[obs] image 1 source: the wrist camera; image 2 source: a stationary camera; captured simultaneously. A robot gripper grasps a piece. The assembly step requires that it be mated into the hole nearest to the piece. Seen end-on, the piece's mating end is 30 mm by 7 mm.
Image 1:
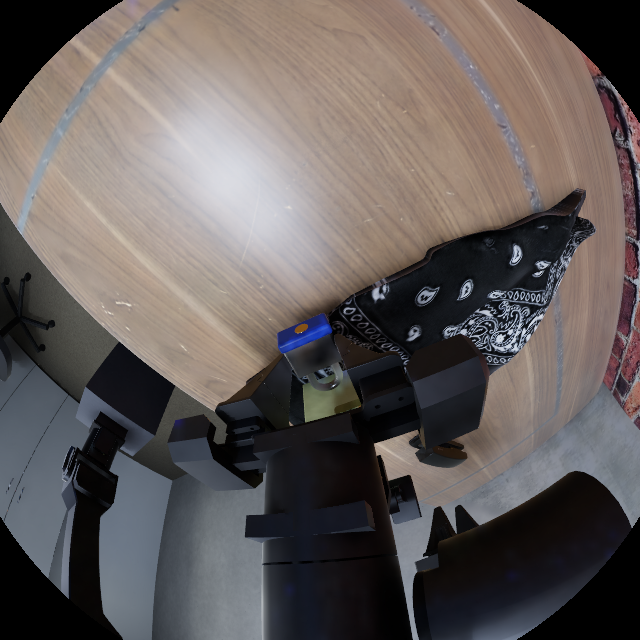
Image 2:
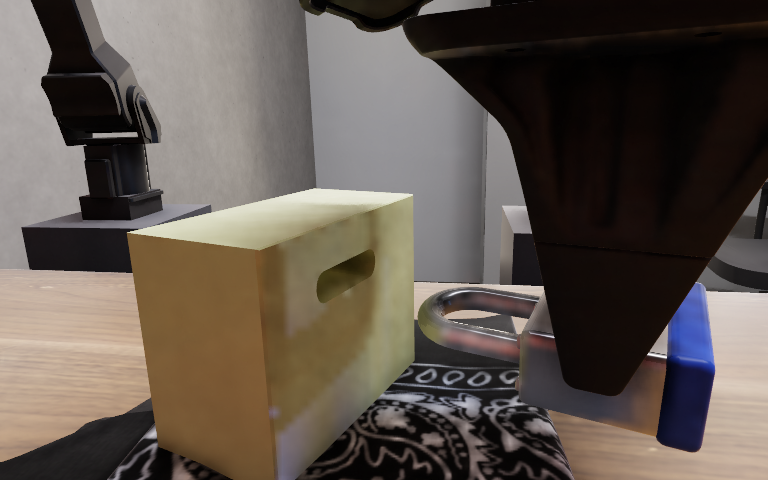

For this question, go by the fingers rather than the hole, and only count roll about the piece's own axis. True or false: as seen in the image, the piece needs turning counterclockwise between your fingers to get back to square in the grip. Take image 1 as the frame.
False
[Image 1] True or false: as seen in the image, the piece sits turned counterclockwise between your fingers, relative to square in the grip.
True
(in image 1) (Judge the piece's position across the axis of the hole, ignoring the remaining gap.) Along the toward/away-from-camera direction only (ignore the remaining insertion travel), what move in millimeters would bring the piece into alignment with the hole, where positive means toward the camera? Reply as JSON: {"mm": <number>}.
{"mm": 13}
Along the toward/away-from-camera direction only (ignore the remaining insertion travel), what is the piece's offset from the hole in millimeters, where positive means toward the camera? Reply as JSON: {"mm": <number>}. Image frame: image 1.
{"mm": -13}
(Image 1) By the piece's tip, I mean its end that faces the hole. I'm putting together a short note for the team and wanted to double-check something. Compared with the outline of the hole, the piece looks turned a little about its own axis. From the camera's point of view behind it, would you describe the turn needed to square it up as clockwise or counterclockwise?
Clockwise
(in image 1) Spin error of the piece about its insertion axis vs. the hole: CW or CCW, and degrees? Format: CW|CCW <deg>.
CCW 6
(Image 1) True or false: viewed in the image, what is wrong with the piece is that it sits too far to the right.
False
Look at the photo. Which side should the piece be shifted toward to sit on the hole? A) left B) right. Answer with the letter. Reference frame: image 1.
B
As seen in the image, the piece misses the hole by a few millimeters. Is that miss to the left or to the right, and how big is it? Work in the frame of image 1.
To the left, 8 mm
